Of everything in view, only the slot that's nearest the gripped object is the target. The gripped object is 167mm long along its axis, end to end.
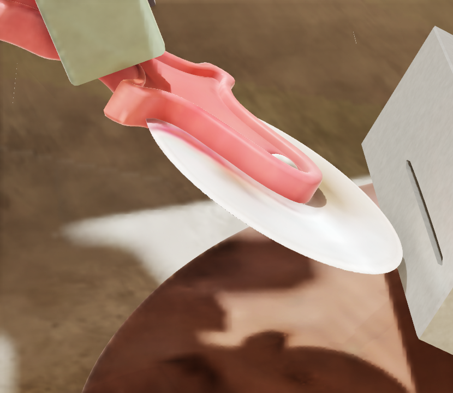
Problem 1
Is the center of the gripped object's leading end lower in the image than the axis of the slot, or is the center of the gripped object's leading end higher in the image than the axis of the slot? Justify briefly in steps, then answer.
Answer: Leading end at (401, 246), slot at (423, 209)
Gap along the axis ≈ 4.0 mm
Pushed straight in, it lands at (415, 253)
Its miss has a component of 43.4 px toward the bottom of the picture
Scale that way ≈ 4.09 px/mm
Offset = 43.4 / 4.09 = 10.6 mm
So: Lower
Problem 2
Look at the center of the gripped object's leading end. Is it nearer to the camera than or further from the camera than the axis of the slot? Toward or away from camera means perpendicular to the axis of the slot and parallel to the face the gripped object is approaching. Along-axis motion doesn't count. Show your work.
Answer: Leading end at (401, 246), slot at (423, 209)
Gap along the axis ≈ 4.0 mm
Pushed straight in, it lands at (415, 253)
Its miss has a component of 11.9 px nearer to the camera
Scale that way ≈ 1.4 px/mm
Offset = 11.9 / 1.4 = 8.5 mm
So: Nearer
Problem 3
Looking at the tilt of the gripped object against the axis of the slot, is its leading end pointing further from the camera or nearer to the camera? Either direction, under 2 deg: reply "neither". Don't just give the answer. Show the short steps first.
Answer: Leading end at (401, 246)
50 mm back along its center line: (223, 150)
If it were straight, that would be at (219, 159)
The difference has a component of 1.3 px further from the camera
At about 1.01 px/mm, that's 1.3 / 1.01 = 1.3 mm
Its back end leans asin(1.3 / 50) = 1° that way, so its leading end points nearer to the camera
So: neither
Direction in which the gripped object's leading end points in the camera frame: [0.84, 0.46, 0.28]
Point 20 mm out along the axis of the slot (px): (354, 175)
